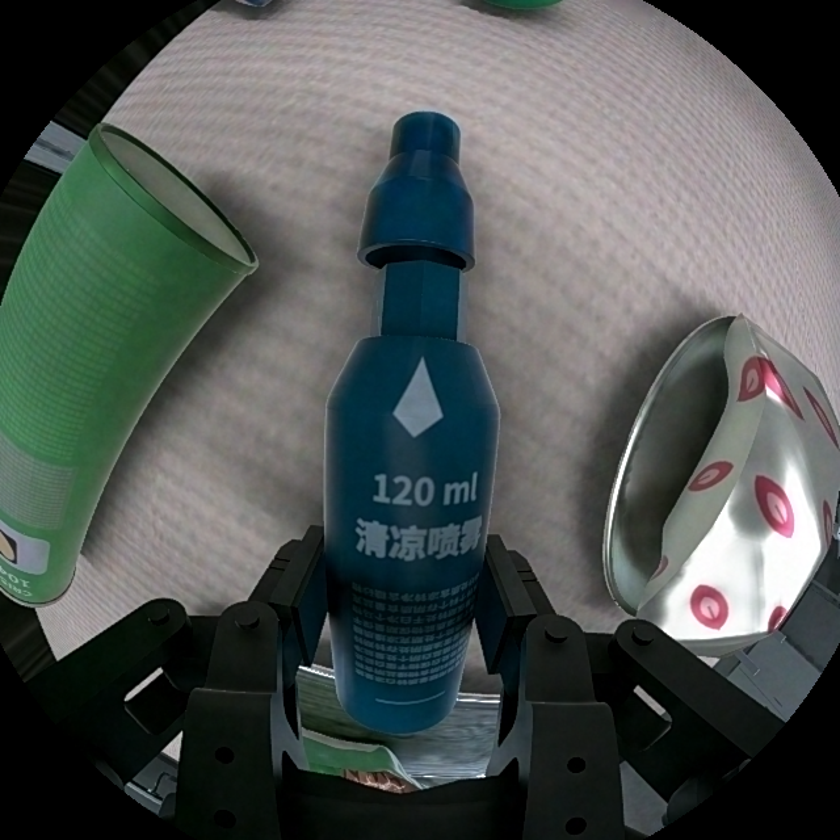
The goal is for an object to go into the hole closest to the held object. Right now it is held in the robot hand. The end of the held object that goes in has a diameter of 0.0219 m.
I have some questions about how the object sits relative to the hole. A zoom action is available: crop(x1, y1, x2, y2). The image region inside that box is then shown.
crop(230, 150, 640, 560)
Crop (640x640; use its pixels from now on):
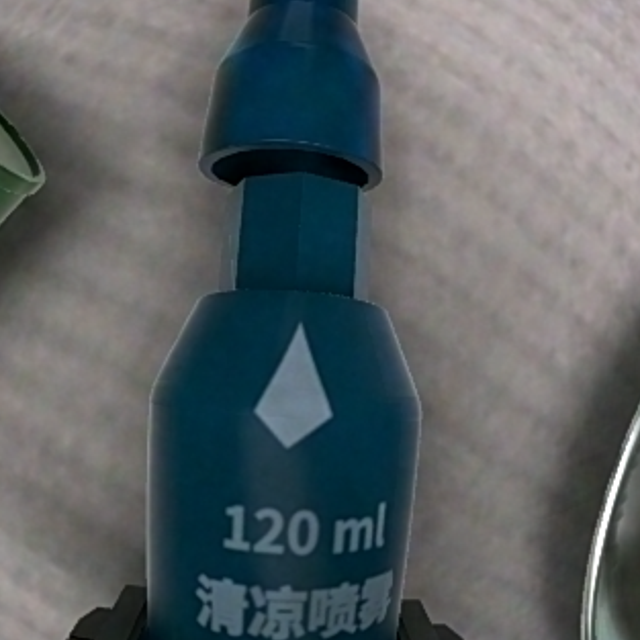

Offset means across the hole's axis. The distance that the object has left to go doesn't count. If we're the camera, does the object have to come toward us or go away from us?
toward us

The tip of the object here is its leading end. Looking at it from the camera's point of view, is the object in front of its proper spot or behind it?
behind
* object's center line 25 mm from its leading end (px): (289, 351)
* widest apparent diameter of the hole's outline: 157 px
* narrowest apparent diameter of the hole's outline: 46 px
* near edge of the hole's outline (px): (291, 148)
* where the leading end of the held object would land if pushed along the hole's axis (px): (301, 180)

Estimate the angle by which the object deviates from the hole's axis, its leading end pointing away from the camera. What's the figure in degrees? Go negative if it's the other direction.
6

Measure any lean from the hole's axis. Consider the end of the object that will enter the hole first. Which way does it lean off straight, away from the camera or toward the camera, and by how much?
Away from the camera, 6°
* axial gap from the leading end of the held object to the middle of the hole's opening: 3 mm
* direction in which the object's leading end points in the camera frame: [0.07, -0.99, -0.08]
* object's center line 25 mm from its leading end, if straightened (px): (289, 352)

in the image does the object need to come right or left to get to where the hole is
left
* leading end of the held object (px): (299, 200)
